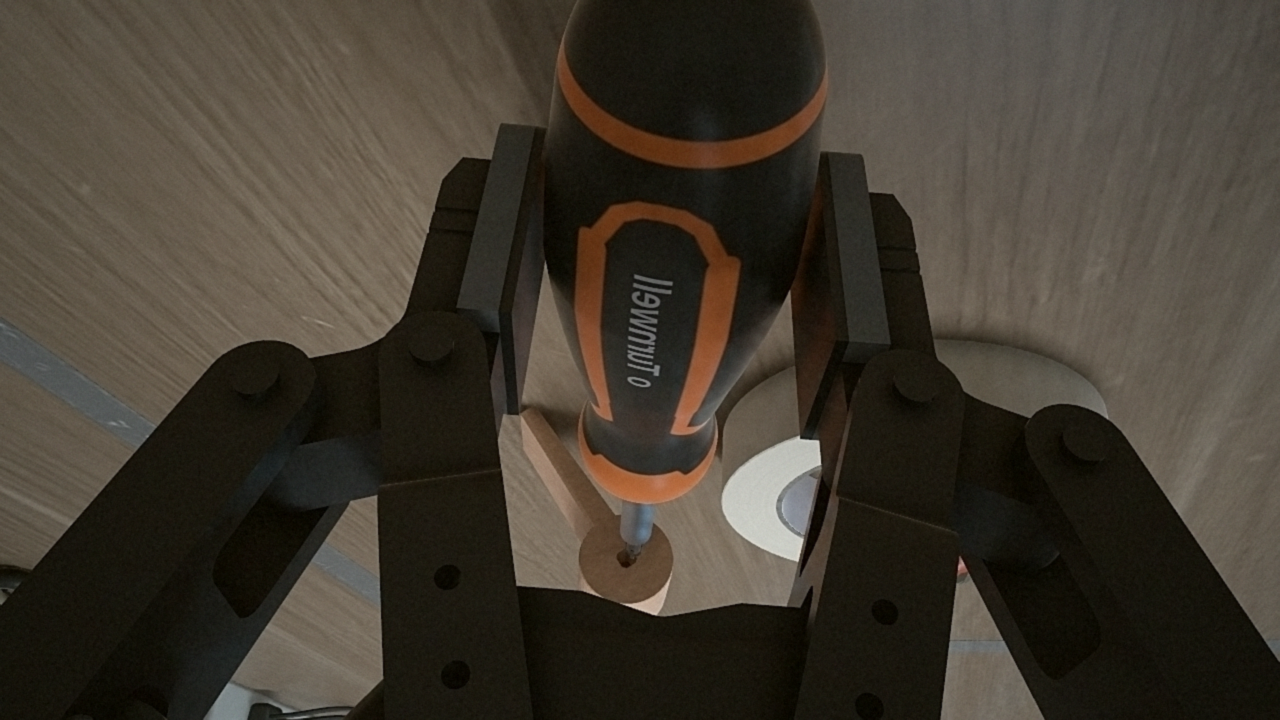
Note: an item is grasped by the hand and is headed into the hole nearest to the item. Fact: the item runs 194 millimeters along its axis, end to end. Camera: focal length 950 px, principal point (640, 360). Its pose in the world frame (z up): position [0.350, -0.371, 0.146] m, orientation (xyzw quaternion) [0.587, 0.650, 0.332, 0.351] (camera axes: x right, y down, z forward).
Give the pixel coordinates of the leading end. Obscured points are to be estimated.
(632, 555)
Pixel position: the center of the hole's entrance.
(626, 557)
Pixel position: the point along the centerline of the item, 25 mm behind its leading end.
(636, 523)
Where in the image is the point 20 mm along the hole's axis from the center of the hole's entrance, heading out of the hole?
(630, 531)
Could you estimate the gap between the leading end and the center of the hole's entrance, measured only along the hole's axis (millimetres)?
6.8
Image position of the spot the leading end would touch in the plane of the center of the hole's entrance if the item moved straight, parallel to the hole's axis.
(631, 564)
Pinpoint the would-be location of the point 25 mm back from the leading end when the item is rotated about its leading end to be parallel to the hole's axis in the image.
(638, 521)
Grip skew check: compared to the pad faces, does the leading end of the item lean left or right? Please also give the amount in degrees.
0 degrees
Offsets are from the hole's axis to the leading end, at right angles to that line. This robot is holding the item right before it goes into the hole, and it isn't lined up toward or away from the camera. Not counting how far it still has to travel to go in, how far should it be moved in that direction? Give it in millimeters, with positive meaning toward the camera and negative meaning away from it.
-1.6 mm
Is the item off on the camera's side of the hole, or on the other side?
the camera's side
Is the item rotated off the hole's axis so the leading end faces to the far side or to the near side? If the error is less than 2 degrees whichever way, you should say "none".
none
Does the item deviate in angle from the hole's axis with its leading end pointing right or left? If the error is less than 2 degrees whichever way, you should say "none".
none
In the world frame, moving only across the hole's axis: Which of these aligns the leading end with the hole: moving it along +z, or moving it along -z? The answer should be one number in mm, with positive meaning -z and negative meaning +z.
1.7
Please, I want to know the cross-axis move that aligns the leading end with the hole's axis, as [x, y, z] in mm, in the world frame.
[0.0, -1.5, -1.7]
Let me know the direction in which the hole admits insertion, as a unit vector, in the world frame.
[1.00, 0.00, 0.00]
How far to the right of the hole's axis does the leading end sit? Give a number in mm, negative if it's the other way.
1.6
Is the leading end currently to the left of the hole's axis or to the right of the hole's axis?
Right
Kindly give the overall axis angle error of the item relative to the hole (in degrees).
1
